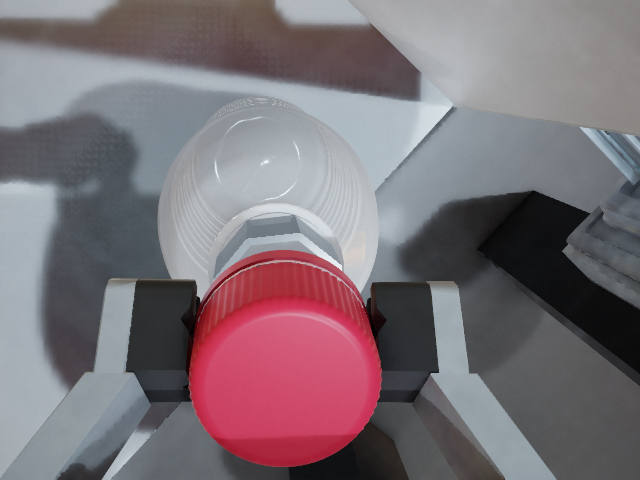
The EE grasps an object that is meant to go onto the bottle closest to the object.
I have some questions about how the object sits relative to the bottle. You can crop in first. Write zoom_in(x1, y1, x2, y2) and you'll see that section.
zoom_in(140, 200, 420, 480)
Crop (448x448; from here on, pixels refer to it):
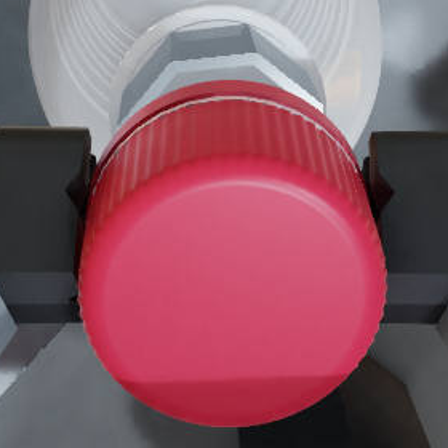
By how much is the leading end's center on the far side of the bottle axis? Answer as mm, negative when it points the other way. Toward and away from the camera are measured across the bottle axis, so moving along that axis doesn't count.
4.3
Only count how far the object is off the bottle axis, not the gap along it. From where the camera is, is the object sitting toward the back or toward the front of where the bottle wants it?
back
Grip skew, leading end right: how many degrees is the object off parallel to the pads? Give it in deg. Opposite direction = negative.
-2
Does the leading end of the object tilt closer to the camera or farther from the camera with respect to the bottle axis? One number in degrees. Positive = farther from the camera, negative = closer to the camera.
-5
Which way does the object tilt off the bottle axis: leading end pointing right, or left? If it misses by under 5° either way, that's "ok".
ok
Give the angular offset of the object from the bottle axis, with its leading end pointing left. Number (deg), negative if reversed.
-2
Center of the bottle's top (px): (224,156)
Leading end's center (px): (228,208)
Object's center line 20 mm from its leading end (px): (234,296)
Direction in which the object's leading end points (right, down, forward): [-0.08, -0.31, 0.95]
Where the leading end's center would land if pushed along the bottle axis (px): (225,191)
